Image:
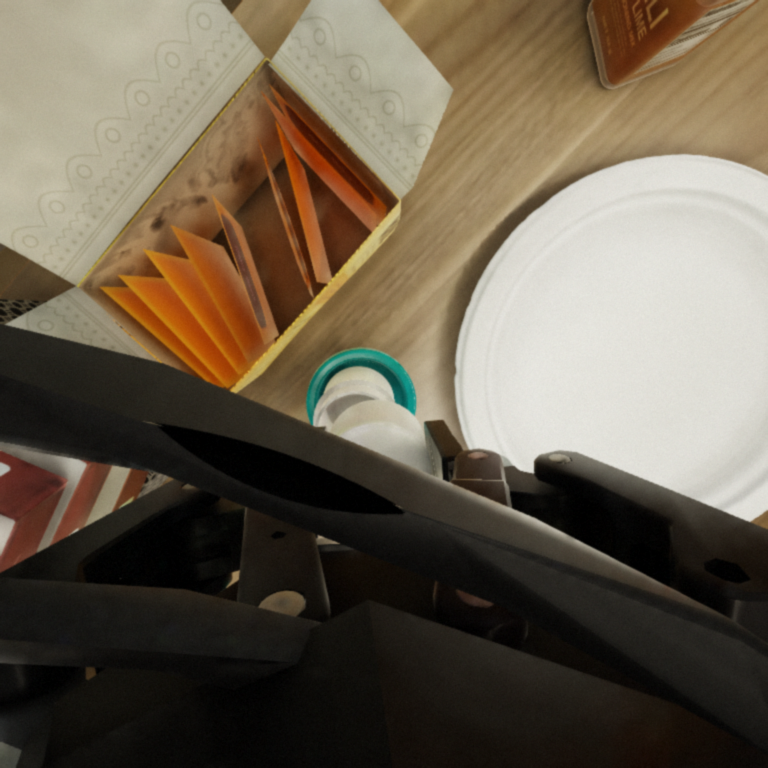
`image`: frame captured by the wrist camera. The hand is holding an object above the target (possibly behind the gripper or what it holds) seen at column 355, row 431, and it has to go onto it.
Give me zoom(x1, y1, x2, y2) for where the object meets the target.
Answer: zoom(310, 330, 510, 530)
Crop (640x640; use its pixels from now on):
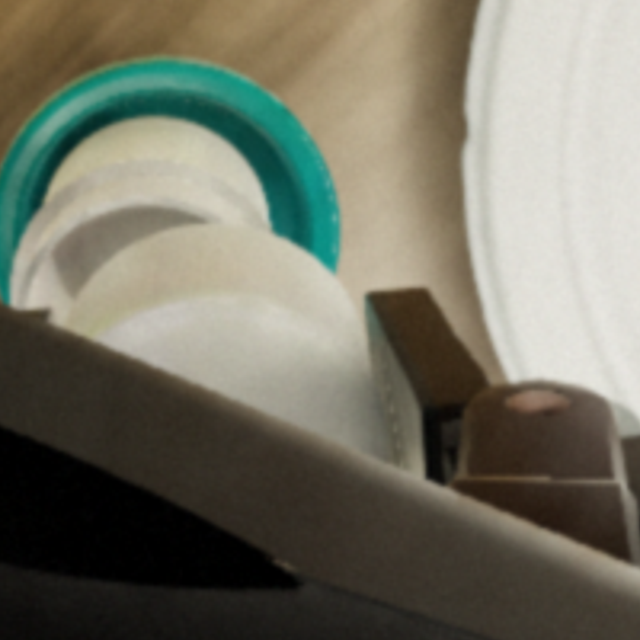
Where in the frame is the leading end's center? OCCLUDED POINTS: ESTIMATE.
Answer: [212, 366]
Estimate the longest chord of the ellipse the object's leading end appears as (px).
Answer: 308 px
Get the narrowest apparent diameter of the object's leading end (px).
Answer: 278 px
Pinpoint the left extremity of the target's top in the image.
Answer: [12, 319]
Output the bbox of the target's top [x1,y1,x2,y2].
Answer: [14, 196, 279, 450]
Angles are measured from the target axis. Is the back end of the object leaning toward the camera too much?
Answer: No
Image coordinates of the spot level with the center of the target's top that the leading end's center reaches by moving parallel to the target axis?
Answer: [211, 338]
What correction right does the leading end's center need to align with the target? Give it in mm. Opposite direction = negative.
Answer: -7.4
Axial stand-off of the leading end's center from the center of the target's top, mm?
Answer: 9.4 mm
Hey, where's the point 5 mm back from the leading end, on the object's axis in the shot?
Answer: [213, 388]
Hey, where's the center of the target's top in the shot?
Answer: [146, 325]
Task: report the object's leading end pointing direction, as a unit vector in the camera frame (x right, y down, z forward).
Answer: [-0.04, -0.32, 0.95]
